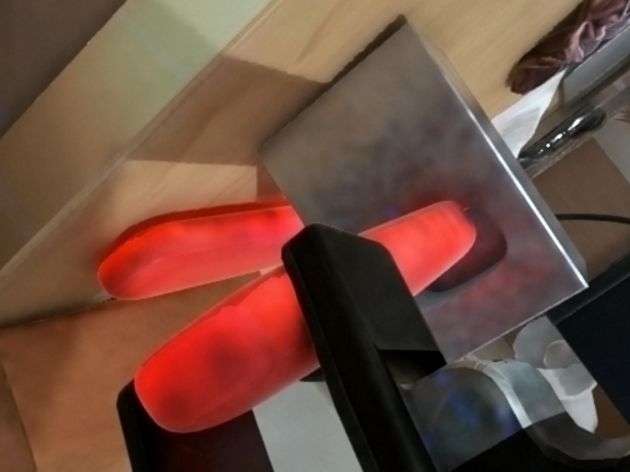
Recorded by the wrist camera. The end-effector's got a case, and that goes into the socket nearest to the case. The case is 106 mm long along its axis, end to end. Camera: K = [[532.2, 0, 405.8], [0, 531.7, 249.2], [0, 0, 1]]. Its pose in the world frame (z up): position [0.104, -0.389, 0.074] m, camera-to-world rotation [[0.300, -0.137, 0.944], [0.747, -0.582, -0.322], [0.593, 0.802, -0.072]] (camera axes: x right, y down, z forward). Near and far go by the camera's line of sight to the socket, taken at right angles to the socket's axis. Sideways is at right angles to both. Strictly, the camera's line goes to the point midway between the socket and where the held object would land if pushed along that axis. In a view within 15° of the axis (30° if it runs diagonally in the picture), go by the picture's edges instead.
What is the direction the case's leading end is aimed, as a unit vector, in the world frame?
[1.00, 0.00, -0.02]

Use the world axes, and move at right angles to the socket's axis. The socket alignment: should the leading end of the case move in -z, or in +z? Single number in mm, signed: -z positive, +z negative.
-7.7

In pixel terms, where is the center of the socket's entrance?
[438, 264]

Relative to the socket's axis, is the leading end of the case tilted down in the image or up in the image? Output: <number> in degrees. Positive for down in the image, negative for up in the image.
-1

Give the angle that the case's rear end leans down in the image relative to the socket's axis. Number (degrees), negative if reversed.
+1

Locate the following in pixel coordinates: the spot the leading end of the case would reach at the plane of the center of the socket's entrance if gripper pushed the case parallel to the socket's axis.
[419, 249]

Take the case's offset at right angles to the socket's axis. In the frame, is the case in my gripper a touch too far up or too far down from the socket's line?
up

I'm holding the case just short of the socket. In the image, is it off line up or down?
up

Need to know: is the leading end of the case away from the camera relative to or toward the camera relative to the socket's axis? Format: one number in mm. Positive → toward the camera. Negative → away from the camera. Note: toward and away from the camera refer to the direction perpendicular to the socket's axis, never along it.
-3.2

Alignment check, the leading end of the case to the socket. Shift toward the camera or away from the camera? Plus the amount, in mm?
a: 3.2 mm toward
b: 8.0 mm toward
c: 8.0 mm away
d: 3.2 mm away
a

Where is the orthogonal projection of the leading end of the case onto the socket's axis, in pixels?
[434, 267]

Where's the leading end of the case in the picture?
[414, 252]
